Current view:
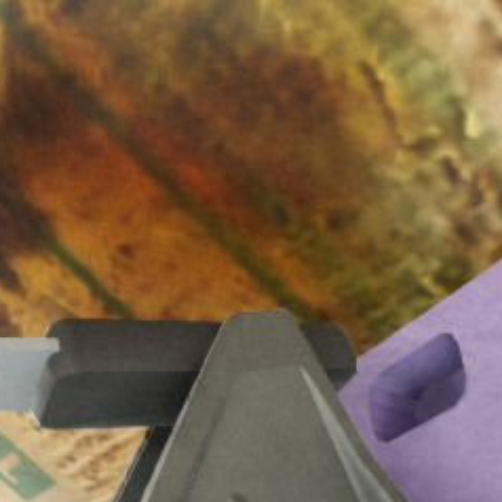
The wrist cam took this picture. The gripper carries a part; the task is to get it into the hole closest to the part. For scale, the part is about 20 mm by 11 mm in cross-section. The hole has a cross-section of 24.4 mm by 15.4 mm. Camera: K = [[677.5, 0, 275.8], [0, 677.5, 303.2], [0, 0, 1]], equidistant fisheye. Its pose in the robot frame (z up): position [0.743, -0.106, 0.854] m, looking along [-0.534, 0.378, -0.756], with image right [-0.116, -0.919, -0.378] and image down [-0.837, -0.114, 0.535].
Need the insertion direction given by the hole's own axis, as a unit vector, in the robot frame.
[-0.63, -0.58, -0.52]
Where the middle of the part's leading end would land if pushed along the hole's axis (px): (380, 388)
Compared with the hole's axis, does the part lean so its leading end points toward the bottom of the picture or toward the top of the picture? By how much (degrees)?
16° up
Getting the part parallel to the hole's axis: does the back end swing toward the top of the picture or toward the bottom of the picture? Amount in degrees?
16° up
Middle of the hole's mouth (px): (414, 388)
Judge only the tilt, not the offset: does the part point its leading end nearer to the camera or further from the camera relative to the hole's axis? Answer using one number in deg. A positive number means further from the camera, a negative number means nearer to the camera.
3
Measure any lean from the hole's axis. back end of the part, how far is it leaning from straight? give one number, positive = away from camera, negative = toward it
-3°
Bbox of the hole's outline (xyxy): [368, 333, 465, 442]
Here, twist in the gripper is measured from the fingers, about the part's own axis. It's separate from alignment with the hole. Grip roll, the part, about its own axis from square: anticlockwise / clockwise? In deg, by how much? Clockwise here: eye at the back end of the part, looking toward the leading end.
6° anticlockwise
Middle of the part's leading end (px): (333, 372)
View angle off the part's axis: 52°
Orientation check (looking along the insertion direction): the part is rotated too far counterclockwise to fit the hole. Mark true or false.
True
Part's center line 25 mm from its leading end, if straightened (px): (222, 333)
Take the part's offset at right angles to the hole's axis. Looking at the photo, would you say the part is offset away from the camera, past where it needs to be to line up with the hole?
Yes
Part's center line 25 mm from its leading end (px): (216, 375)
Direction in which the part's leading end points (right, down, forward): [0.84, 0.04, 0.55]
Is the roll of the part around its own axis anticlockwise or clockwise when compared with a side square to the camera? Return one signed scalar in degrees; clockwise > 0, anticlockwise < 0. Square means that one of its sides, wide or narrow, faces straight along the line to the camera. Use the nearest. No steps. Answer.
-30
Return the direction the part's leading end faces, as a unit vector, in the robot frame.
[-0.42, -0.56, -0.71]
